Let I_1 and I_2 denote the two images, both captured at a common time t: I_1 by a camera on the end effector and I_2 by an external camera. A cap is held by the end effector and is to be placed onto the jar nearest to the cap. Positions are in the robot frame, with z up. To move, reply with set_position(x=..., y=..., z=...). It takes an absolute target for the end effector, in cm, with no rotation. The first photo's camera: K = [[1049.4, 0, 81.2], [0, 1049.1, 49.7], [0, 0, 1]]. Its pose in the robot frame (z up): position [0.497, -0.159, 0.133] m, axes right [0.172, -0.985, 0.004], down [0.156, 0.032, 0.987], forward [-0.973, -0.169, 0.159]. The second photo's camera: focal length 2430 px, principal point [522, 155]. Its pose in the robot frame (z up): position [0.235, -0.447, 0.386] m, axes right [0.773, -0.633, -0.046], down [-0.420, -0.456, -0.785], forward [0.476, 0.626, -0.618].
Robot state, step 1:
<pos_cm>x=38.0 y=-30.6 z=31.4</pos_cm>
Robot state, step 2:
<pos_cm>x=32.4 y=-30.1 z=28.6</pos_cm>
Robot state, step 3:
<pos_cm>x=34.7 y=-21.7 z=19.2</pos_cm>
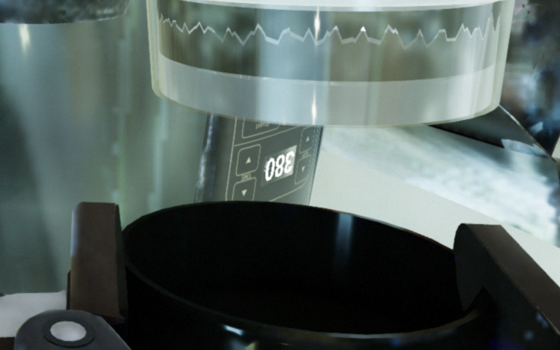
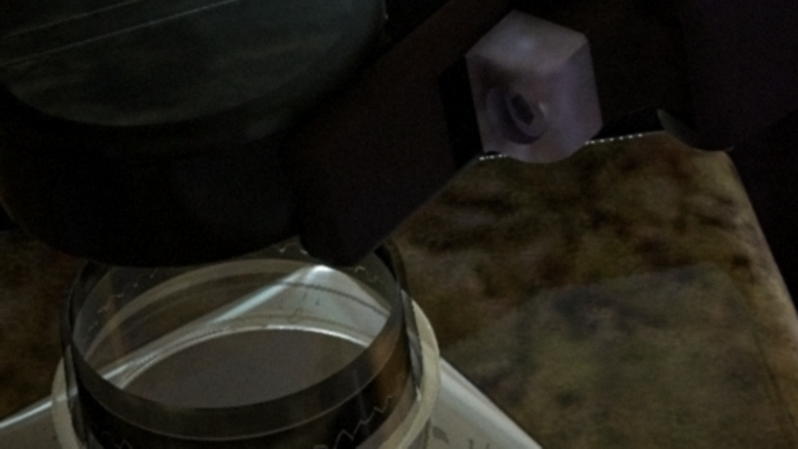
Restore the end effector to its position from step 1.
set_position(x=38.0, y=-30.6, z=31.4)
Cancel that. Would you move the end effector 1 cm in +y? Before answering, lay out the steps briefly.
Now at x=34.7 y=-21.7 z=19.2
Move by x=0.0 y=1.0 z=0.0
x: 34.7 + 0.0 = 34.7
y: -21.7 + 1.0 = -20.7
z: 19.2 + 0.0 = 19.2
Answer: set_position(x=34.7, y=-20.7, z=19.2)
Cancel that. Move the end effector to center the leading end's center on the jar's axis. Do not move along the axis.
set_position(x=34.7, y=-22.0, z=19.2)
